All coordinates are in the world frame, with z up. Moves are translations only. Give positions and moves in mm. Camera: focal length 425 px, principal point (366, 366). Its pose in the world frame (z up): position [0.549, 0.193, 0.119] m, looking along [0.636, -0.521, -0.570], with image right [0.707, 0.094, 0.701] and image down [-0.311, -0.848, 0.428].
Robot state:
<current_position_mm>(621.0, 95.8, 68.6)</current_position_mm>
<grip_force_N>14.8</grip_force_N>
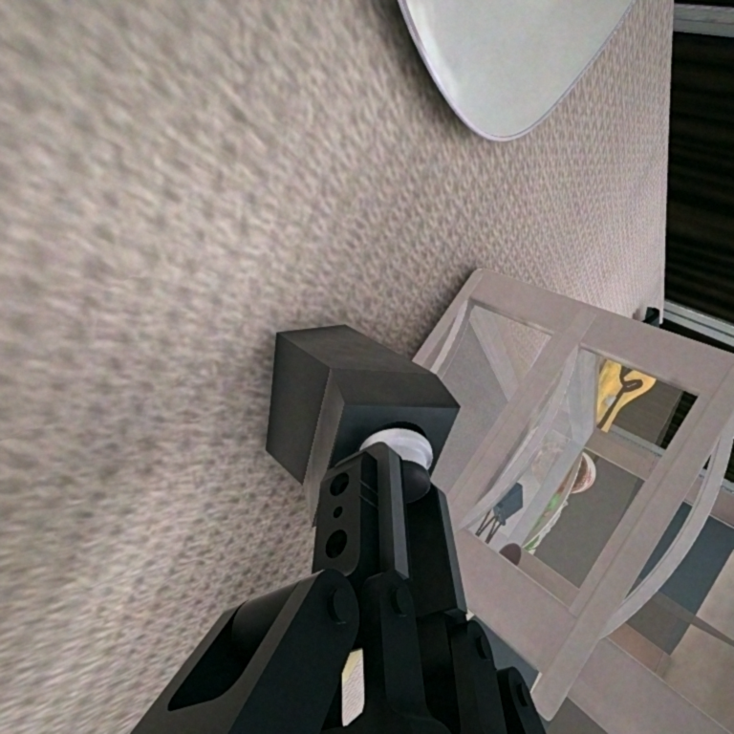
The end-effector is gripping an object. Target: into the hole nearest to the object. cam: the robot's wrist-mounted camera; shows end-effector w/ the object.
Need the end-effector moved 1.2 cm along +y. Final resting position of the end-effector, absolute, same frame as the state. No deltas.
(621.0, 107.8, 68.6)
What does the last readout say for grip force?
14.8 N
